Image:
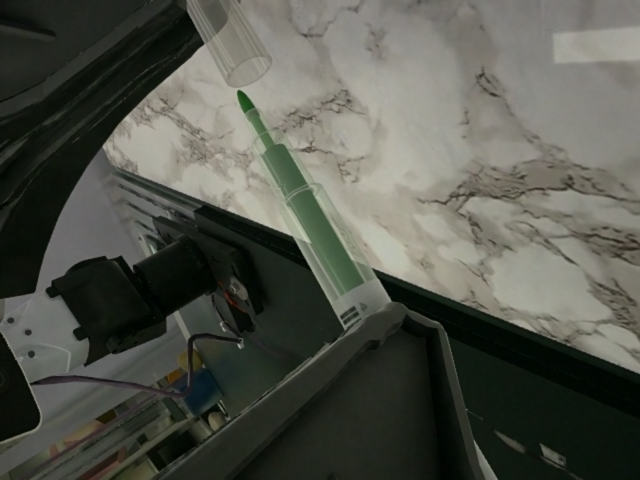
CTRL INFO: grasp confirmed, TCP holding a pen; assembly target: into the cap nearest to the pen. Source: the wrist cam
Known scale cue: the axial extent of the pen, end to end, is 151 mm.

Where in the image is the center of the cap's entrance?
(249, 71)
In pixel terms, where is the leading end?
(238, 90)
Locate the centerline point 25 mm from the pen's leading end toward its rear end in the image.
(295, 188)
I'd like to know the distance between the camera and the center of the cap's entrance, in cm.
11.5 cm
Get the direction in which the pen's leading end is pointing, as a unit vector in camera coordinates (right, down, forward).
[-0.48, -0.84, 0.26]
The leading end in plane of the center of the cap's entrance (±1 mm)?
Yes
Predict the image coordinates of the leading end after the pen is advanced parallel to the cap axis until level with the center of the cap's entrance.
(236, 87)
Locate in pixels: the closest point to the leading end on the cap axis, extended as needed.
(251, 73)
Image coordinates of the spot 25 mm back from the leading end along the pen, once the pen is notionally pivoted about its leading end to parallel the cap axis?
(297, 192)
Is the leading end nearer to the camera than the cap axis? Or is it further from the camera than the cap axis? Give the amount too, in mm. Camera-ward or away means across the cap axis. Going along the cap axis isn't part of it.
3.2 mm further
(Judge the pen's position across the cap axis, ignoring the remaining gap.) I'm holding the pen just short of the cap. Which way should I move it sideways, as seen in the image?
Right.
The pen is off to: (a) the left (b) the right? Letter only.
a
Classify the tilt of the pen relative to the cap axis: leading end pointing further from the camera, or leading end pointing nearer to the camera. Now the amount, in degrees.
7° further
